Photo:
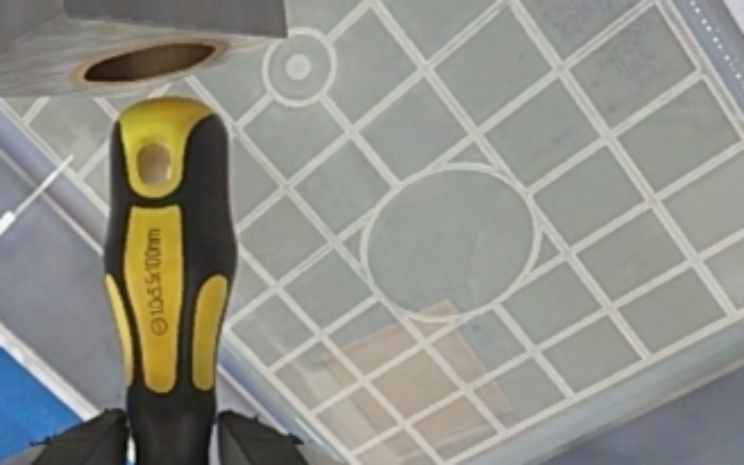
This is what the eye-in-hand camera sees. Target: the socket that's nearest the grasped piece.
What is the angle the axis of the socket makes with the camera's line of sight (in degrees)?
78°

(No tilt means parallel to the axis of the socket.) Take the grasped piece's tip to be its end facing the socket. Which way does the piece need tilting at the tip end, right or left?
Left

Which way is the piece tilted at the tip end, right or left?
Right

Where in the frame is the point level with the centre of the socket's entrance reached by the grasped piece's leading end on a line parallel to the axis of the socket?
(163, 60)

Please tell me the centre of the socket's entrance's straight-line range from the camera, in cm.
15.9 cm

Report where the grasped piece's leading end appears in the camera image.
(169, 97)

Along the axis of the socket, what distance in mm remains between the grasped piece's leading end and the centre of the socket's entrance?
6.9 mm

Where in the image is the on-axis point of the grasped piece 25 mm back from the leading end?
(169, 227)

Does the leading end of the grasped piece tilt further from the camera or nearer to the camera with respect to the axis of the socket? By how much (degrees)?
Further, 1°

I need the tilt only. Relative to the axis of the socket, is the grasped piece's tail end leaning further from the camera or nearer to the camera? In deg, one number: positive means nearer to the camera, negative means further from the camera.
+1

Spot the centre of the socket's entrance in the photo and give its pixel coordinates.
(148, 64)
